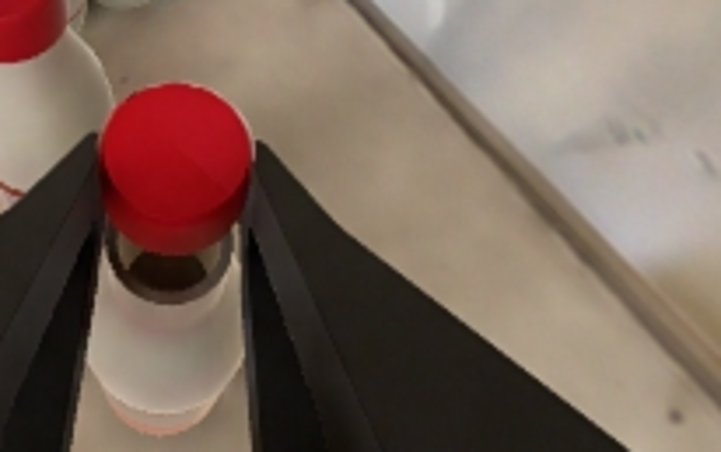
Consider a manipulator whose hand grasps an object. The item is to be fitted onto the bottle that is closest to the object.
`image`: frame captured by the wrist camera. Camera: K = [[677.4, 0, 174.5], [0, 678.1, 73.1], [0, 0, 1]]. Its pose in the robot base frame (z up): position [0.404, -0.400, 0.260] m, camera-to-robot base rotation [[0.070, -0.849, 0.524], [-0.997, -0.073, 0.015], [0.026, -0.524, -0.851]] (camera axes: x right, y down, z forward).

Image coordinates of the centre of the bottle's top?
(169, 239)

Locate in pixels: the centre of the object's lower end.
(174, 182)

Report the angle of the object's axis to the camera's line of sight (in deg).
22°

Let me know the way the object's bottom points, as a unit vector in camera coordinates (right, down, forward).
[-0.03, 0.51, 0.86]

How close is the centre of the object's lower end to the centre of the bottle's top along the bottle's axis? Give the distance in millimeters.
1.6 mm

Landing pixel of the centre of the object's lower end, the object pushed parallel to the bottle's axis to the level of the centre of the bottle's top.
(174, 185)

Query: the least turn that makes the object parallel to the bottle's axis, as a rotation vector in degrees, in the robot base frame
[0, 1, 0]

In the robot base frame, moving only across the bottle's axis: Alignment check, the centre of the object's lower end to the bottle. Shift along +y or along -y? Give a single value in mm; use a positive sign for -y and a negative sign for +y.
0.0

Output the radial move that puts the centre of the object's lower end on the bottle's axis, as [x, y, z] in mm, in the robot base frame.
[-9.4, 0.0, 0.0]

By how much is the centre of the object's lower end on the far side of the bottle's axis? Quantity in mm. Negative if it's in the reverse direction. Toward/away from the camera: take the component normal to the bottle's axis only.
+9.4

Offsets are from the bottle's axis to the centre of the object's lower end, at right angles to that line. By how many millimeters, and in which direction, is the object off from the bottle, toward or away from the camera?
9.4 mm away from the camera

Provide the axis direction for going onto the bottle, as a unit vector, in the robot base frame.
[0.00, 0.00, -1.00]

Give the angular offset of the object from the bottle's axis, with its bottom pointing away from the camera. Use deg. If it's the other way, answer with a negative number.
+1

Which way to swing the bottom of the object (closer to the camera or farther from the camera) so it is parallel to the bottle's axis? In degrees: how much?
closer, 1°

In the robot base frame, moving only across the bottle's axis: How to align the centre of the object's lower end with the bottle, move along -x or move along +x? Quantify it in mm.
-x, 9.4 mm
